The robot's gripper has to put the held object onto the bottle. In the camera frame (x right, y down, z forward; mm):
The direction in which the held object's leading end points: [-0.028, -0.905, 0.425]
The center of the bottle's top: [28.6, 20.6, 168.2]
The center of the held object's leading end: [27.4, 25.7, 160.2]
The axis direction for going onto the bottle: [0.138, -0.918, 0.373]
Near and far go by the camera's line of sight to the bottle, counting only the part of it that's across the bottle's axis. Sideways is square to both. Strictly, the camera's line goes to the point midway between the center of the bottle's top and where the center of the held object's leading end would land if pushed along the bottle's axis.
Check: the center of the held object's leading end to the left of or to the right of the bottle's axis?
Right

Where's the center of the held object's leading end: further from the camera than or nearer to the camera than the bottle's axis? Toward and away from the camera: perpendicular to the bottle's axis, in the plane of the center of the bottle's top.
Nearer

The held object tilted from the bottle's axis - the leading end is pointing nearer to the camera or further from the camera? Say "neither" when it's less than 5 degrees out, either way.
neither

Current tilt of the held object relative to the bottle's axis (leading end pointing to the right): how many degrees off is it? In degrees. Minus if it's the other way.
-10
